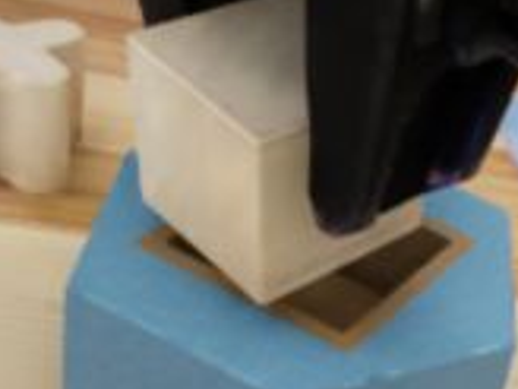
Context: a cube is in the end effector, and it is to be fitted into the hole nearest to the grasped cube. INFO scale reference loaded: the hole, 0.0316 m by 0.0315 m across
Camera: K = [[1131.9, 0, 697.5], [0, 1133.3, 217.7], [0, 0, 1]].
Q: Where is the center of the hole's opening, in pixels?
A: (317, 241)

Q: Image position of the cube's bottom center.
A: (285, 214)

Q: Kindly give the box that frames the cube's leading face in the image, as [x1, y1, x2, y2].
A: [140, 135, 422, 309]

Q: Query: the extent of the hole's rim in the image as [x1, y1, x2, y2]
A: [163, 164, 453, 333]

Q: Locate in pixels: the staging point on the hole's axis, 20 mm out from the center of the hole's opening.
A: (335, 135)

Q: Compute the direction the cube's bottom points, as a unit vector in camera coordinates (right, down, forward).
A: [-0.22, 0.76, 0.62]

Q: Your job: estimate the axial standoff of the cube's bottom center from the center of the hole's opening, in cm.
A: 0.46

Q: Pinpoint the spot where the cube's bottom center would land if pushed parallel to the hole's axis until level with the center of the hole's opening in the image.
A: (281, 238)

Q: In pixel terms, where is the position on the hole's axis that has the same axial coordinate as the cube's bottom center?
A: (321, 218)

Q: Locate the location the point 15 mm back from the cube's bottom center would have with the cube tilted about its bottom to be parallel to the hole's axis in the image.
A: (297, 132)

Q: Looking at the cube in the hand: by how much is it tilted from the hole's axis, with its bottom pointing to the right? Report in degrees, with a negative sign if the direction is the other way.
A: 6

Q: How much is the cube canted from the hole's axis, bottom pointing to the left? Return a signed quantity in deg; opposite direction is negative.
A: -6

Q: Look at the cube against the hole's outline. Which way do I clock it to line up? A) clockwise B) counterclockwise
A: B

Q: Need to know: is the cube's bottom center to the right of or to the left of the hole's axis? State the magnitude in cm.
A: 0.54 cm left

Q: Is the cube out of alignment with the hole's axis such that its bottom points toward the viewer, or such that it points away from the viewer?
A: away

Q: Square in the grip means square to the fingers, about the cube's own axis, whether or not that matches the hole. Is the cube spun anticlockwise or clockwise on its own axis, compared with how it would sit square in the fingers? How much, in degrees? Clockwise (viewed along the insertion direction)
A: 1° clockwise
